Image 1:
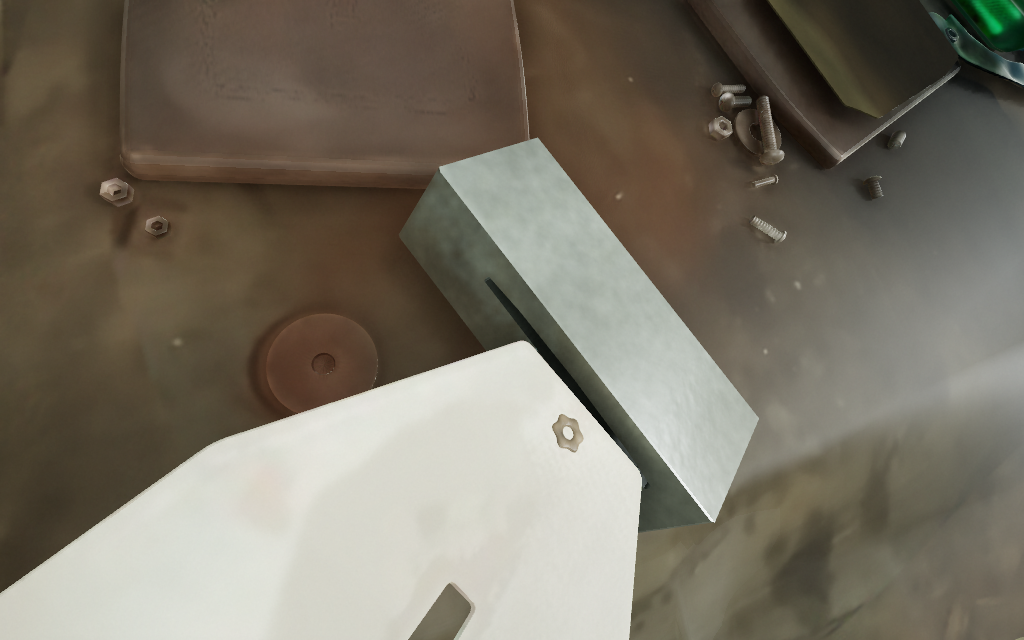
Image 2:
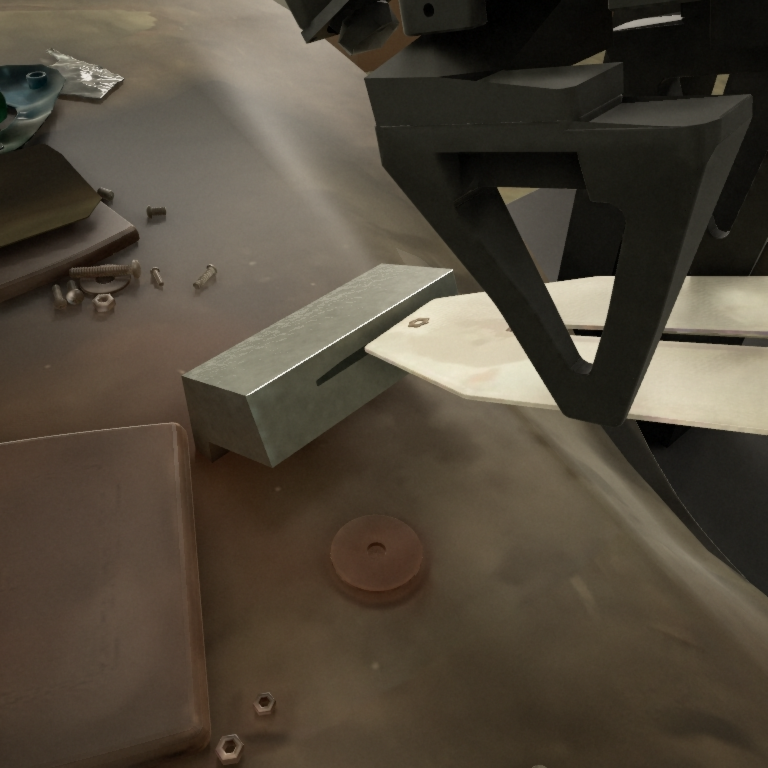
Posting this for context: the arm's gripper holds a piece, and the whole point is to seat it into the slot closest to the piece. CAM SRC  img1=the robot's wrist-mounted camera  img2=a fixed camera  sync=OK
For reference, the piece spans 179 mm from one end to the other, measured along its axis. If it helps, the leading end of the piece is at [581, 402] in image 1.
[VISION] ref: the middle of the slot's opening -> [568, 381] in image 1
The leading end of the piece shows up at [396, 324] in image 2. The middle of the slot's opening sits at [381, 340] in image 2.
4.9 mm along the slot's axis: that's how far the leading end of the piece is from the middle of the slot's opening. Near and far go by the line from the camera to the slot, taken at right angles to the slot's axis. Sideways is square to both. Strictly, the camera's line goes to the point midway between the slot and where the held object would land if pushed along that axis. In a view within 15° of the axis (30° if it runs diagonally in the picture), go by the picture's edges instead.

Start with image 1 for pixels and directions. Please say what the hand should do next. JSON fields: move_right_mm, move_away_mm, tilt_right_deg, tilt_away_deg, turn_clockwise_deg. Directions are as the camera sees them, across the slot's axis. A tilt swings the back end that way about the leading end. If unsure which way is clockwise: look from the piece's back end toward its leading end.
{"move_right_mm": -5.4, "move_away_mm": 3.3, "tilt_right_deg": -7, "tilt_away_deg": 2, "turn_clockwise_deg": 0}
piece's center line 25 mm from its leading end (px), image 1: [527, 488]
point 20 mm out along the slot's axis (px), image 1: [517, 432]
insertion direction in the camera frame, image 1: [0.60, -0.43, 0.68]
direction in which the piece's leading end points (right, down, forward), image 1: [0.50, -0.49, 0.71]
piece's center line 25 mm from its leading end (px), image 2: [454, 325]
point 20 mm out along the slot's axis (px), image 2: [422, 347]
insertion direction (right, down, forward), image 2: [-0.68, -0.16, 0.71]
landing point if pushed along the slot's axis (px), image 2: [387, 323]
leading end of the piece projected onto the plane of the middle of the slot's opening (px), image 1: [592, 390]
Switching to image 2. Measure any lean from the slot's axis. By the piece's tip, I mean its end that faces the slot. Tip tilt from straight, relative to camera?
4° toward the camera.
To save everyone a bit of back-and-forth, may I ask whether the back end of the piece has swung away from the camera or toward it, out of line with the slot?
Away
